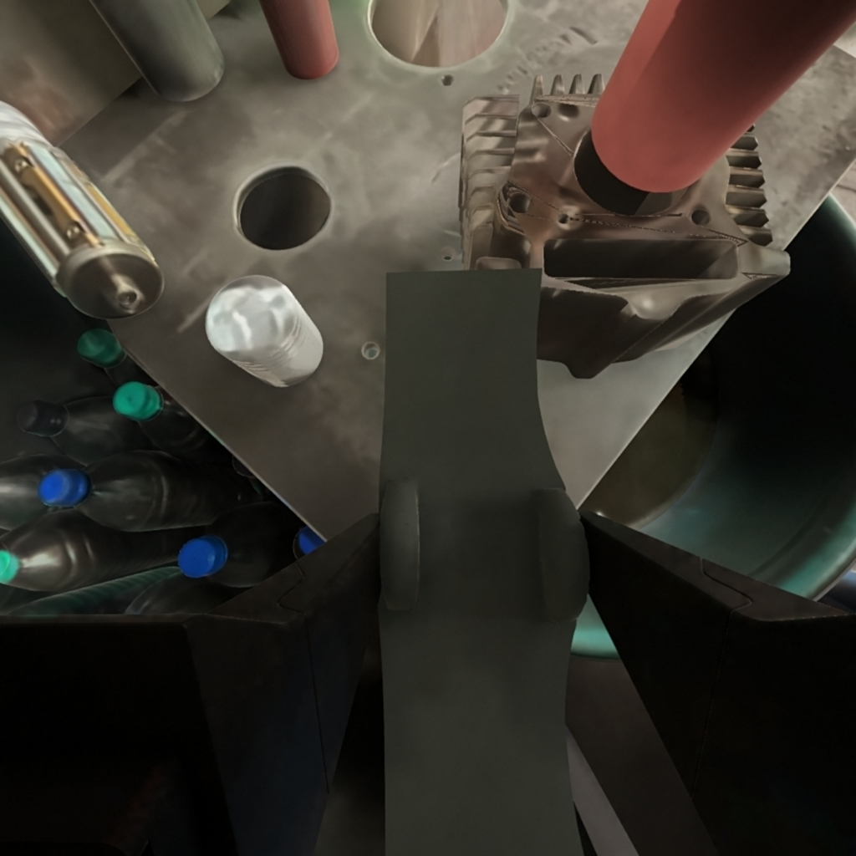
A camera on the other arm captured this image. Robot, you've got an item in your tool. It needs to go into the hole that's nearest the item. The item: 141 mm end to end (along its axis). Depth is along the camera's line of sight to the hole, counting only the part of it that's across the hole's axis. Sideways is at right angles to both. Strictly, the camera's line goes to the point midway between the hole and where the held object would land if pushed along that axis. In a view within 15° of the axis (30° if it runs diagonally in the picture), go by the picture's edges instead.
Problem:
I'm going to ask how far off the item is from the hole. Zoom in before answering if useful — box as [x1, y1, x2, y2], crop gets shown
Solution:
[450, 0, 840, 390]
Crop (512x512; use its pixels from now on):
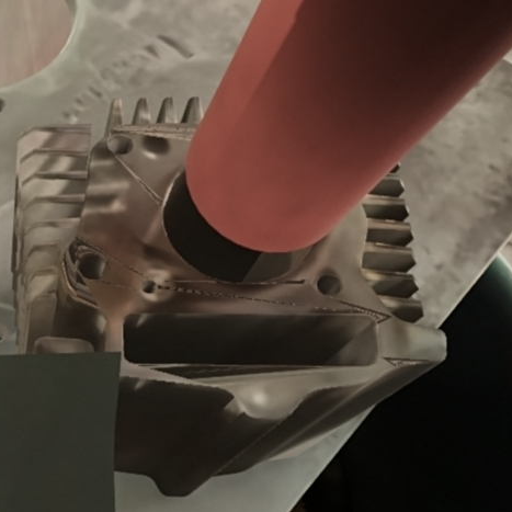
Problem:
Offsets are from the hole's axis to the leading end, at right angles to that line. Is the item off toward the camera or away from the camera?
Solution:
toward the camera
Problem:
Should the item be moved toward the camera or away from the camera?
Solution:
away from the camera
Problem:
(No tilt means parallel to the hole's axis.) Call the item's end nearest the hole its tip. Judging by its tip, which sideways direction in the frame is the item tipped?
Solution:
Left
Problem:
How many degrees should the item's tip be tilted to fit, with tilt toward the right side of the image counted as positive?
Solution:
6°
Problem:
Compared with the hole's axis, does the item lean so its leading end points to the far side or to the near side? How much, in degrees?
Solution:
Far side, 1 deg
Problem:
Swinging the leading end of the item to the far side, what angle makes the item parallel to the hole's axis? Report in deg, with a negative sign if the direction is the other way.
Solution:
-1
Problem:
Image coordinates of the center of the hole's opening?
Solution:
(240, 214)
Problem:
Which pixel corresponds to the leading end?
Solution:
(267, 175)
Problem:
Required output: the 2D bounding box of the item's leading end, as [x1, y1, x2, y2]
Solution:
[185, 101, 348, 252]
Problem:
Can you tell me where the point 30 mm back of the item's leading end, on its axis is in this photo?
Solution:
(355, 53)
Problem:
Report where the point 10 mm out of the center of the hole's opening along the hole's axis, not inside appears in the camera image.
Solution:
(257, 185)
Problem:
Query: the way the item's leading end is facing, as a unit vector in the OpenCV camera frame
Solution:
[-0.05, 0.12, 0.99]
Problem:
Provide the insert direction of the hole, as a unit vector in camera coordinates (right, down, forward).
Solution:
[0.03, 0.18, 0.98]
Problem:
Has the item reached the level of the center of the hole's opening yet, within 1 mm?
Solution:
No
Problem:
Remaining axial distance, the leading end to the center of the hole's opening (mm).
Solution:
18 mm
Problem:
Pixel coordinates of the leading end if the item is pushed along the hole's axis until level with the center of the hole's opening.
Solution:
(235, 229)
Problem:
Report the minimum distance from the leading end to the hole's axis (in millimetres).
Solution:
6 mm
